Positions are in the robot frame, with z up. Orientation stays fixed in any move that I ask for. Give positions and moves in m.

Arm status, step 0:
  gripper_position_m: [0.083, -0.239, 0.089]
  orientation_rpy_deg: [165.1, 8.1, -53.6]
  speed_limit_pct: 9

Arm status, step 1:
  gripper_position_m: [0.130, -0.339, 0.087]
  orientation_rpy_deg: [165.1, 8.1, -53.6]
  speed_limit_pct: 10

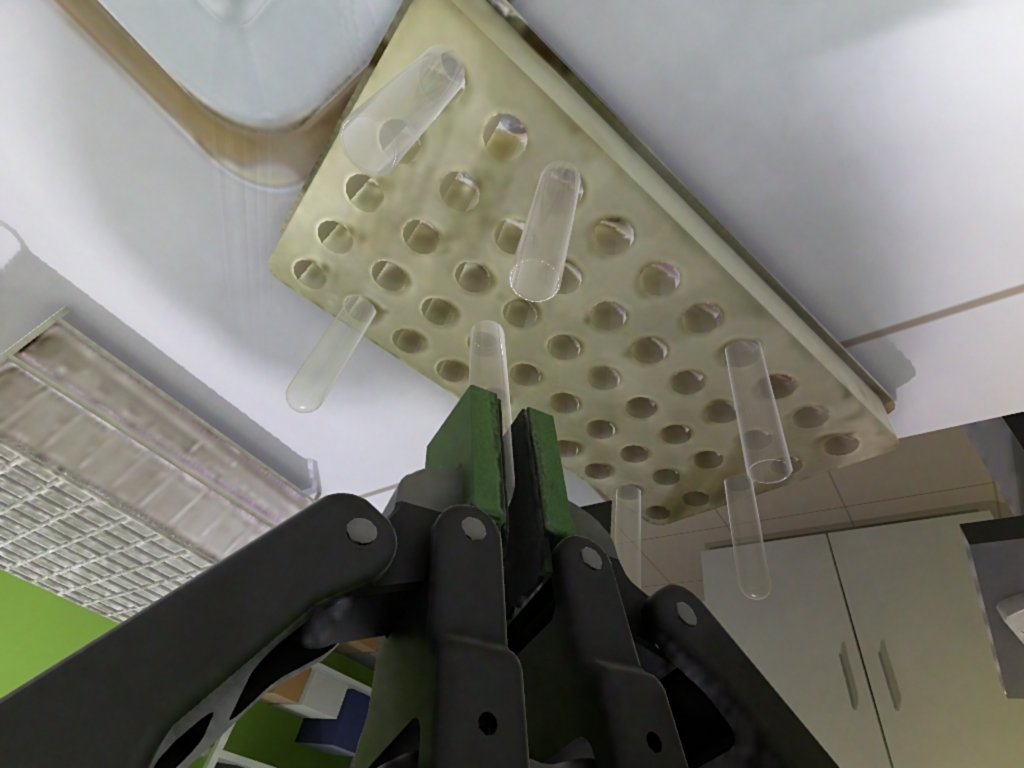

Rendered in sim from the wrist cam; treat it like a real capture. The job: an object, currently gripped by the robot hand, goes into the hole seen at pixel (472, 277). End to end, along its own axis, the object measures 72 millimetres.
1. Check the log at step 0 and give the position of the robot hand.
[0.083, -0.239, 0.089]
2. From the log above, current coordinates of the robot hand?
[0.130, -0.339, 0.087]
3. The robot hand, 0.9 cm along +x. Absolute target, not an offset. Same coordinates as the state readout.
[0.139, -0.339, 0.087]
